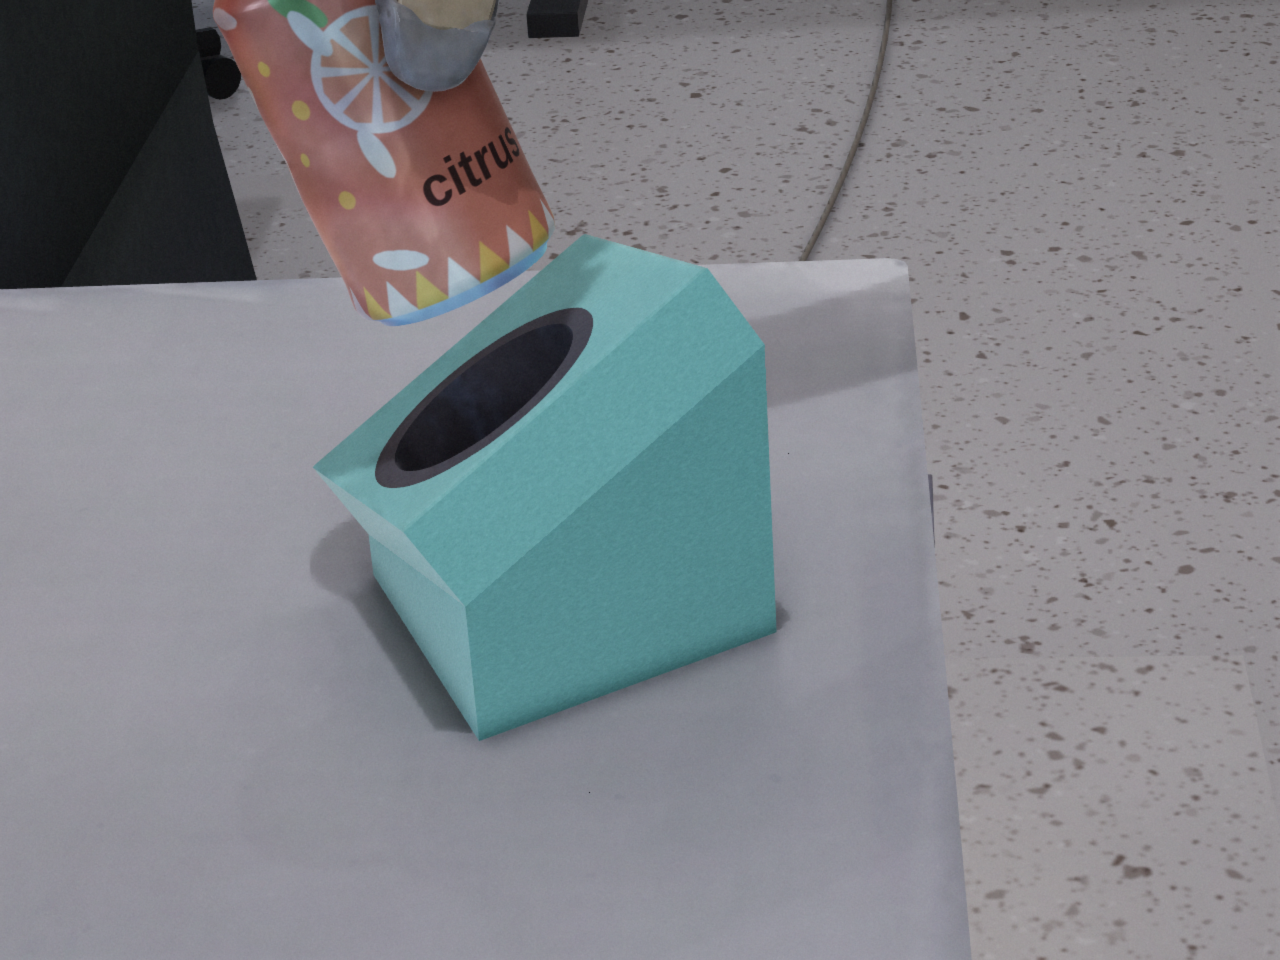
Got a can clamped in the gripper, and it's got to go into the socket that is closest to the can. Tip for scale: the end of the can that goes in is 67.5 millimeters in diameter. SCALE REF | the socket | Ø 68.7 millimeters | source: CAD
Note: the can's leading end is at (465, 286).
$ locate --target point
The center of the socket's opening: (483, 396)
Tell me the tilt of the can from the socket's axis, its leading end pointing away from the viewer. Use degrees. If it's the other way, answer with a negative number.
-2
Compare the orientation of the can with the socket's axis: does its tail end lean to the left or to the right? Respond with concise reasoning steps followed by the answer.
Leading end at (465, 286)
50 mm back along its center line: (396, 140)
If it were straight, that would be at (366, 160)
The difference has a component of 36.3 px to the right
At about 3.3 px/mm, that's 36.3 / 3.3 = 11.0 mm
Its tail end leans asin(11.0 / 50) = 13° that way, so its leading end points to the left
So: Right
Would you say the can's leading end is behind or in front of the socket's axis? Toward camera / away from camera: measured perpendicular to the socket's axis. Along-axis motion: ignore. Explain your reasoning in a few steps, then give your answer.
Leading end at (465, 286), socket at (483, 396)
Gap along the axis ≈ 29.4 mm
Pushed straight in, it lands at (521, 357)
Its miss has a component of 6.5 px away from the viewer
Scale that way ≈ 0.93 px/mm
Offset = 6.5 / 0.93 = 7.0 mm
So: Behind
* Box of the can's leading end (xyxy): [382, 243, 548, 329]
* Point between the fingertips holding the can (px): (384, 103)
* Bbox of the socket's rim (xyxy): [395, 323, 572, 470]
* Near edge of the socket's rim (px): (503, 423)
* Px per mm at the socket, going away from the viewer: 0.9
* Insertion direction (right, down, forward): [0.58, 0.74, 0.35]
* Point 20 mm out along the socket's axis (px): (444, 347)
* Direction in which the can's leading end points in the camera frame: [0.40, 0.86, 0.31]
